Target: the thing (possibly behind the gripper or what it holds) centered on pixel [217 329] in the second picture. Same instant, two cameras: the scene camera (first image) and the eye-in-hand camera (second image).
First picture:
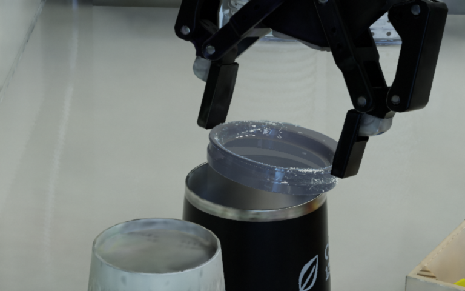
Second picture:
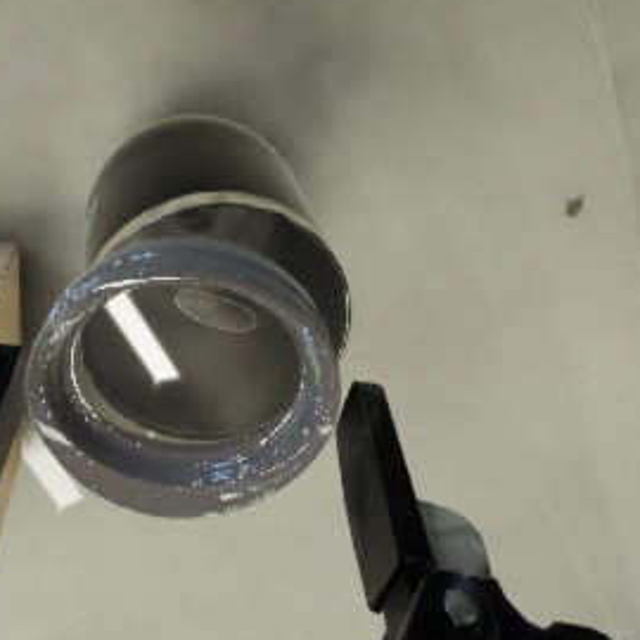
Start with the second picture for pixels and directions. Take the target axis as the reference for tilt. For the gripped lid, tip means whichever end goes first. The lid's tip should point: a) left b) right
a
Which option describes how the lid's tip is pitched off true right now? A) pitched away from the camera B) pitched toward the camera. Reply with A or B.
B
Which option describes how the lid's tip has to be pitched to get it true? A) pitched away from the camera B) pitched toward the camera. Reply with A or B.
A
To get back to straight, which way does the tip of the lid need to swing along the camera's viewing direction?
Away from the camera
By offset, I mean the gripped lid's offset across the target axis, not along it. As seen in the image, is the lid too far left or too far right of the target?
Too far left
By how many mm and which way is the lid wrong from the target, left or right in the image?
10 mm left
